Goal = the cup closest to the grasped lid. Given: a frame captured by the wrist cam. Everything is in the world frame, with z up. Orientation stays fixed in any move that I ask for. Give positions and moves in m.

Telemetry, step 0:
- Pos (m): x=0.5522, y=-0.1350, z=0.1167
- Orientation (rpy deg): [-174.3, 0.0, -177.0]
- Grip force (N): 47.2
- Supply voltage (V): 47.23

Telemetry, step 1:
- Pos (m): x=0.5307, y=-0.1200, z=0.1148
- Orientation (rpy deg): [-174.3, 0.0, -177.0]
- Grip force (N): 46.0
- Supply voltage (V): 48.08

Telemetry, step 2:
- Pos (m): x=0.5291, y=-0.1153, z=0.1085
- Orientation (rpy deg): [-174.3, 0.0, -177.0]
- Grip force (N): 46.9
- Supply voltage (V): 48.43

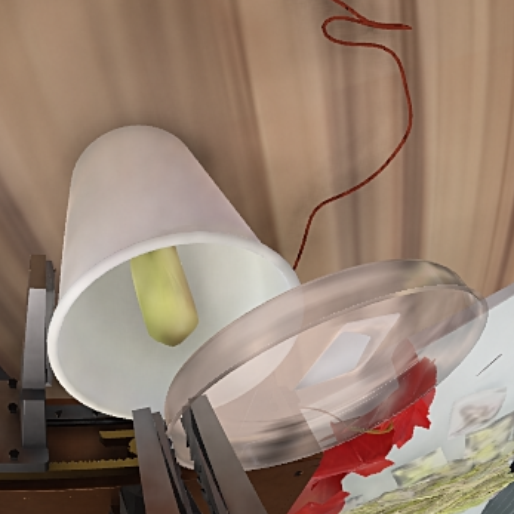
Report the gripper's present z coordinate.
0.1085 m

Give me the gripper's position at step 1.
x=0.5307, y=-0.1200, z=0.1148
